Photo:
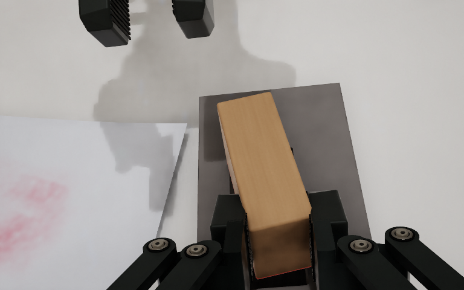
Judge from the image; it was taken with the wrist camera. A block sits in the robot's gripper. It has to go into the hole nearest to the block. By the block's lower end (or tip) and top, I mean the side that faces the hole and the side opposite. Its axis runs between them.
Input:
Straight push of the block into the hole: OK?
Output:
Not yet. Twist the block 10° clockwise, as seen from its top. Then push it straight in.
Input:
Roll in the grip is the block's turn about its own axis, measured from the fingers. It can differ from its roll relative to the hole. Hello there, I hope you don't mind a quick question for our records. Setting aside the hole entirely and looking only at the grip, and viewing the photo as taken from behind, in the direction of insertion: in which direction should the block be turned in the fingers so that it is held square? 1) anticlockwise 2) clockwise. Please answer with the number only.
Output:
2
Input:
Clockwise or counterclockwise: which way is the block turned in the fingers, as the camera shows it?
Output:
counterclockwise
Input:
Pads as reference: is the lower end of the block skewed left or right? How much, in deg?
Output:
0°
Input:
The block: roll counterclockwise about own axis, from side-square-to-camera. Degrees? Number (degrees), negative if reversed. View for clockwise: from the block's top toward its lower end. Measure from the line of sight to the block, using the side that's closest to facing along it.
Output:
9
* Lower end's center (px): [266, 209]
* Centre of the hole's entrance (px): [265, 212]
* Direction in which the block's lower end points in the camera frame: [0.10, 0.61, 0.79]
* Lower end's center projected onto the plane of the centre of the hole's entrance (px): [266, 211]
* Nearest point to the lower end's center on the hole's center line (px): [264, 210]
